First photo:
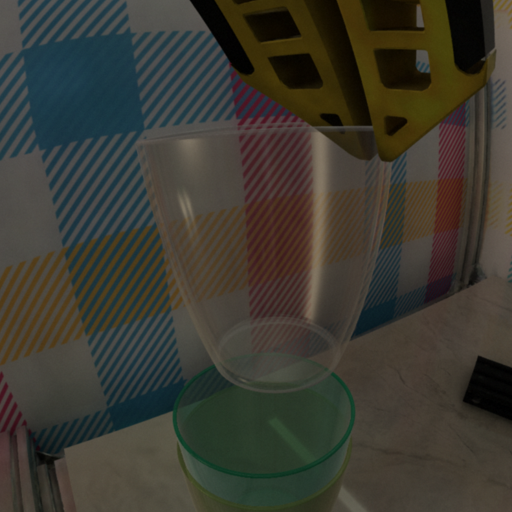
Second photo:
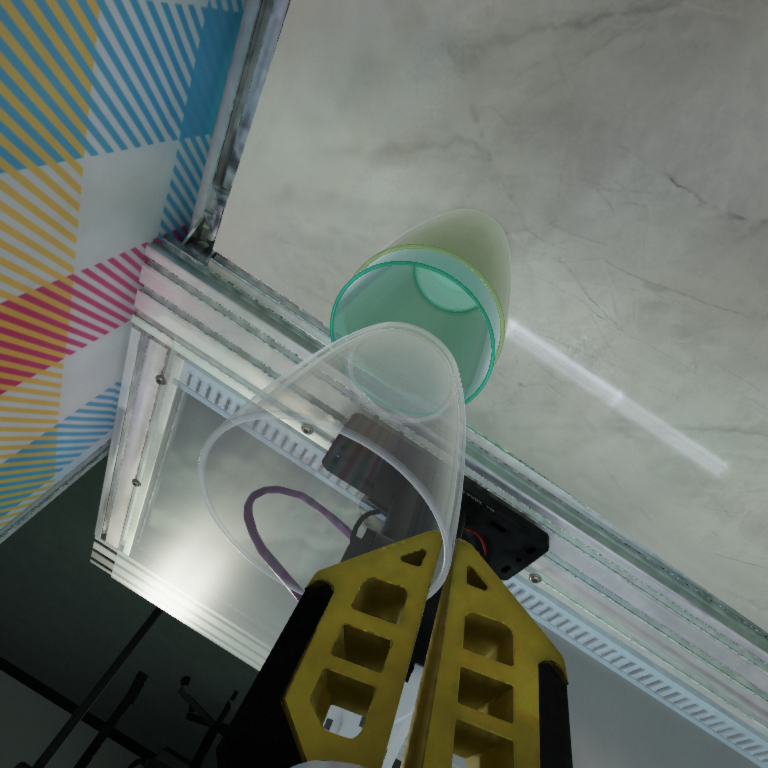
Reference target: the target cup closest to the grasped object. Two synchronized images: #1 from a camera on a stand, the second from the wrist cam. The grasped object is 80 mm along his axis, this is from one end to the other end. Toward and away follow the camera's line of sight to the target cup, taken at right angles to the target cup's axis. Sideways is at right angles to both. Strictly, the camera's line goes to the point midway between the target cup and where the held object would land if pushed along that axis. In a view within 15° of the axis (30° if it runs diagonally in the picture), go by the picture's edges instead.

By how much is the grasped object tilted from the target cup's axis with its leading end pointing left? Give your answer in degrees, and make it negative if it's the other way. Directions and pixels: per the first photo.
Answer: 0

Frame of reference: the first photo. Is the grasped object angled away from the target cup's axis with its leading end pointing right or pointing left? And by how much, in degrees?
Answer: 0 degrees

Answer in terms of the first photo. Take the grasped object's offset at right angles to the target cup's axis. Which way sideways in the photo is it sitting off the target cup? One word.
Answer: right

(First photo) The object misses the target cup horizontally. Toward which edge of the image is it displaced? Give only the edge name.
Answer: right

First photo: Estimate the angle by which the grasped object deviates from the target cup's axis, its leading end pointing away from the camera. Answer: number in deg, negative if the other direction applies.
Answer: 0

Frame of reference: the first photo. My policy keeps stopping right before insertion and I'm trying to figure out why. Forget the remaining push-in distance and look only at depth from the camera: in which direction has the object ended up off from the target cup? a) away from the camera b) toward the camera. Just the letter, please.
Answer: b

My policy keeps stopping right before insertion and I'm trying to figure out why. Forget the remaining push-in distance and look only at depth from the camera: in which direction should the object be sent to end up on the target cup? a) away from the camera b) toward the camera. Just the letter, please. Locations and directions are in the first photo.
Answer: a
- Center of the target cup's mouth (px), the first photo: (263, 404)
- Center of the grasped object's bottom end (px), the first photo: (276, 352)
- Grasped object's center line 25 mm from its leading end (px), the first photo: (274, 292)
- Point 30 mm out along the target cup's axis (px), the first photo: (261, 344)
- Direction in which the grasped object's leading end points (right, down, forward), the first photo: [0.13, 0.85, 0.51]
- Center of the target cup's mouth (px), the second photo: (408, 345)
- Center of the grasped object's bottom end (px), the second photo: (402, 374)
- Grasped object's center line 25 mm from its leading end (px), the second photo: (381, 410)
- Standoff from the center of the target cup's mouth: 27 mm
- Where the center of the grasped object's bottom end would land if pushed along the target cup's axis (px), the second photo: (419, 343)
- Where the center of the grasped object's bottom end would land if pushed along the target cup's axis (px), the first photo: (276, 406)

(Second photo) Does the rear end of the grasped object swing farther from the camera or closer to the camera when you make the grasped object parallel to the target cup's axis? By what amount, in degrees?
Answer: 1 degree closer
